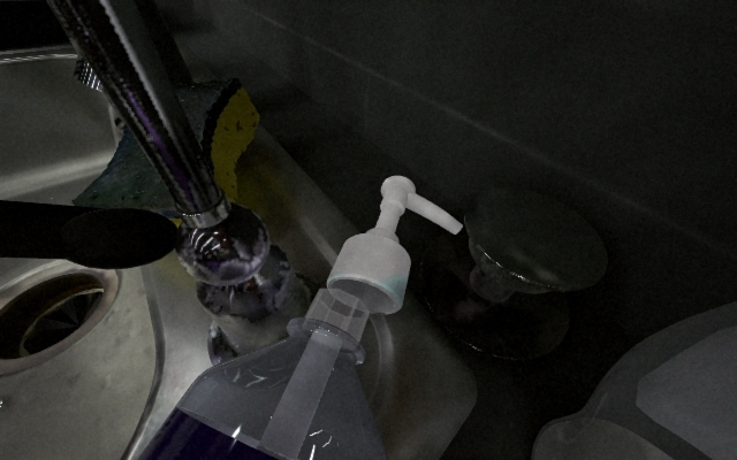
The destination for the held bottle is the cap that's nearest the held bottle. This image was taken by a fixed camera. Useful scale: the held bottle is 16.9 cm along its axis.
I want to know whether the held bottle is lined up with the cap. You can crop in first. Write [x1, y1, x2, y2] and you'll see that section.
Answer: [190, 170, 480, 460]
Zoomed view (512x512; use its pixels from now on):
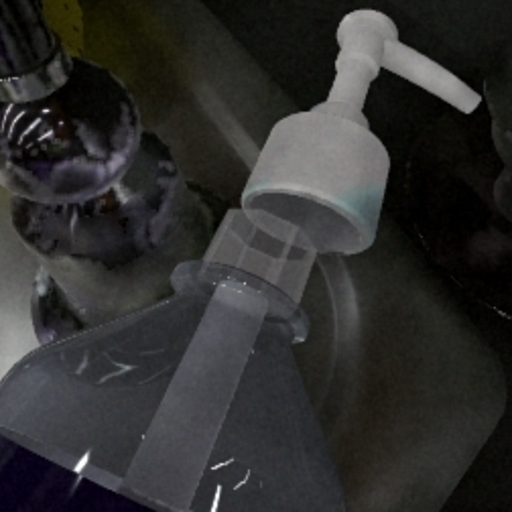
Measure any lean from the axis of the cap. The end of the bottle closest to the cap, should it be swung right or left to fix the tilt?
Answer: It should be swung left.
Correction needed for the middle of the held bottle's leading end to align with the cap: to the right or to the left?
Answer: right
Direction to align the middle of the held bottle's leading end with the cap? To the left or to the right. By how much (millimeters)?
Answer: 5 mm right
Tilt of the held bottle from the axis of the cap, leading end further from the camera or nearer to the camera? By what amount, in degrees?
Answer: 5° further
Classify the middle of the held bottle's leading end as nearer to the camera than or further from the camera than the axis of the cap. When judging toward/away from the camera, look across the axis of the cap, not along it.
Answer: further
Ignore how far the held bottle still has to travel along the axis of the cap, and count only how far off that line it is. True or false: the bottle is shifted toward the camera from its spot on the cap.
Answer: False
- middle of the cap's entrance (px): (304, 223)
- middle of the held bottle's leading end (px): (268, 237)
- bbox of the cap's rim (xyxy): [250, 191, 361, 250]
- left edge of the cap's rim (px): (249, 203)
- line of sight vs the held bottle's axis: 65°
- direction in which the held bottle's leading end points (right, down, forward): [0.31, -0.68, 0.67]
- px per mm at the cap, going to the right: 5.8
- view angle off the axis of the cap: 67°
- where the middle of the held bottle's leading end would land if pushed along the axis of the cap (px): (272, 227)
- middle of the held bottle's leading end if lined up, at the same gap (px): (301, 234)
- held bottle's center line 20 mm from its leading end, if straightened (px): (224, 356)
